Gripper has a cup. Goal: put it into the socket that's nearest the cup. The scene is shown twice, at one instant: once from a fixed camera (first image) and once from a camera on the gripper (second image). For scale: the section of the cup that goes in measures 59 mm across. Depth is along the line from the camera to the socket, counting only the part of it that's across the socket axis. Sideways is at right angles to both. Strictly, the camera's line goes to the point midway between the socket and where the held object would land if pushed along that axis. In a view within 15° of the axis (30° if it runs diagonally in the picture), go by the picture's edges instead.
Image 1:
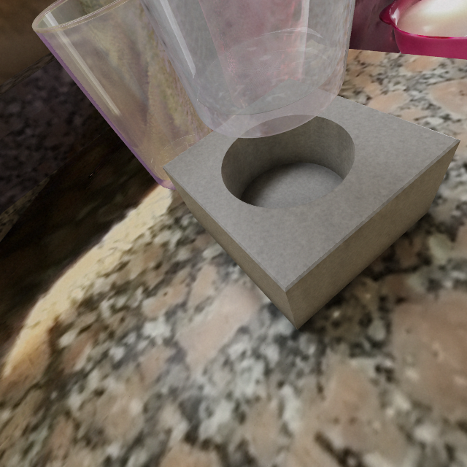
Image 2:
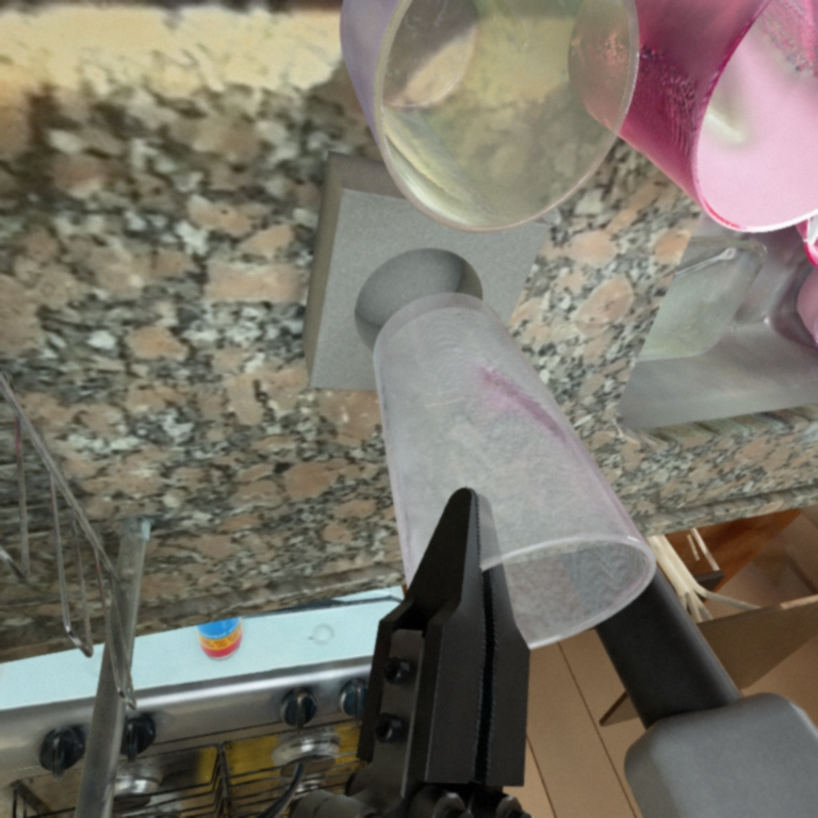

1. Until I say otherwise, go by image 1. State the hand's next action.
Swing the cup's back end 3° farther from the camera, pivoting on its leading end. Move the cup 2.4 mm right and 1.1 mm closer to the camera. Then slide it straight in.
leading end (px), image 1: (266, 90)
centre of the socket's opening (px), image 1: (283, 156)
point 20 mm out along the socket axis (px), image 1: (277, 119)
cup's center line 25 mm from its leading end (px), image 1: (253, 14)
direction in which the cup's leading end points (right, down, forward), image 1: [0.26, 0.50, 0.82]
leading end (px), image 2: (437, 347)
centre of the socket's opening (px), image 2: (419, 310)
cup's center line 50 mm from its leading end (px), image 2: (471, 434)
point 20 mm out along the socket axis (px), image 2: (431, 334)
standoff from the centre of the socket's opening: 32.6 mm
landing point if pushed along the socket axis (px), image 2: (418, 306)
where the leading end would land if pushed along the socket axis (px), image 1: (278, 155)
